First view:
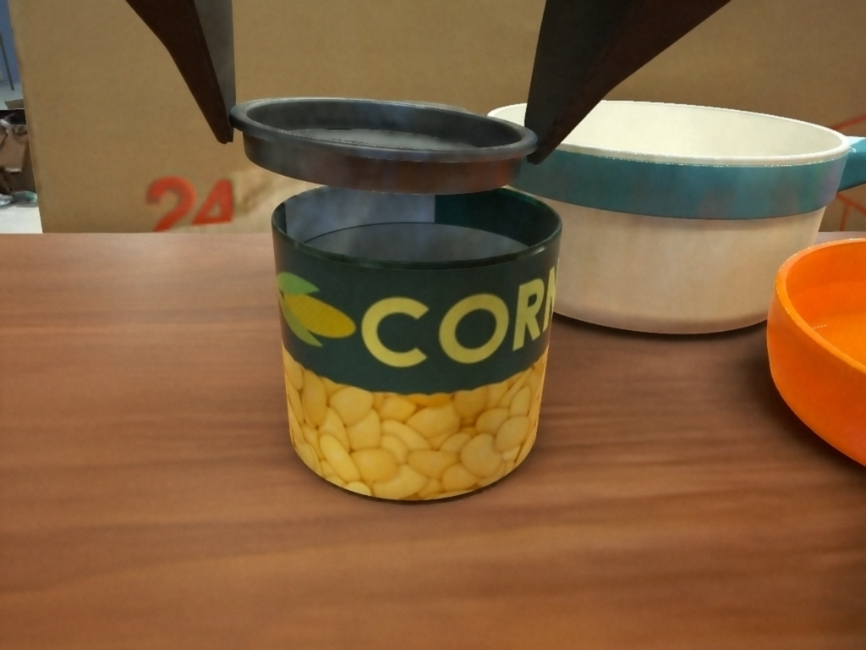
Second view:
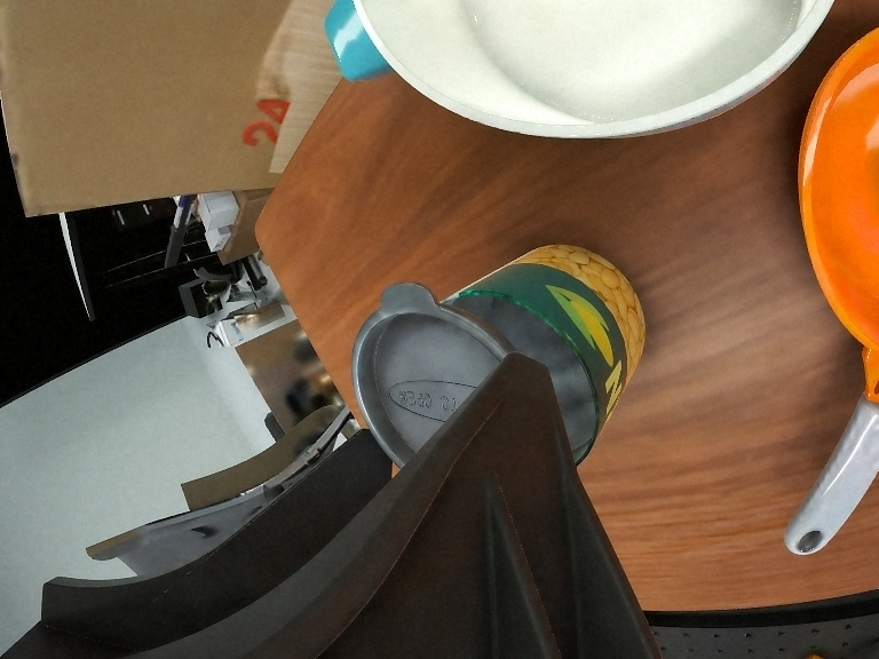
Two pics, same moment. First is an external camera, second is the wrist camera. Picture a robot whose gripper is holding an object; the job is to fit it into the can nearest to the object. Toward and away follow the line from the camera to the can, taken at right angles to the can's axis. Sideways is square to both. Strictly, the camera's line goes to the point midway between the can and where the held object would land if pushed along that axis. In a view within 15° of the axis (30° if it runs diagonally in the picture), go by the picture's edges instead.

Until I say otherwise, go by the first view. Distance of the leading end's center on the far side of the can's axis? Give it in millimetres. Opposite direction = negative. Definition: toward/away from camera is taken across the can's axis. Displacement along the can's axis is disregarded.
5
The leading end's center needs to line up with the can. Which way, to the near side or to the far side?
Near side
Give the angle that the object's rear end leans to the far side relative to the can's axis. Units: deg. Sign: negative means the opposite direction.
0.5
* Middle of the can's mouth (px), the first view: [417, 212]
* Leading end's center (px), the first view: [385, 159]
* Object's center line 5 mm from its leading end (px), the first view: [386, 136]
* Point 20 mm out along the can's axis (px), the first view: [419, 118]
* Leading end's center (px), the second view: [452, 401]
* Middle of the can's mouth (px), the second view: [497, 394]
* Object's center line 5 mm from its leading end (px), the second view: [442, 409]
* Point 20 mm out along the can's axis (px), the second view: [457, 431]
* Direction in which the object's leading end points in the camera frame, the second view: [0.58, -0.35, 0.74]
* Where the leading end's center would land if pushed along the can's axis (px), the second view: [472, 384]
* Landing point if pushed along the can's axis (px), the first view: [385, 205]
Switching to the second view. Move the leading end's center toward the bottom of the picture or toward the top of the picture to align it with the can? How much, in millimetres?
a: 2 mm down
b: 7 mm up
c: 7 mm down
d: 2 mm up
c
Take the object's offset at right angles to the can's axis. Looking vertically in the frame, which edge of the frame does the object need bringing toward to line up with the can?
The bottom edge
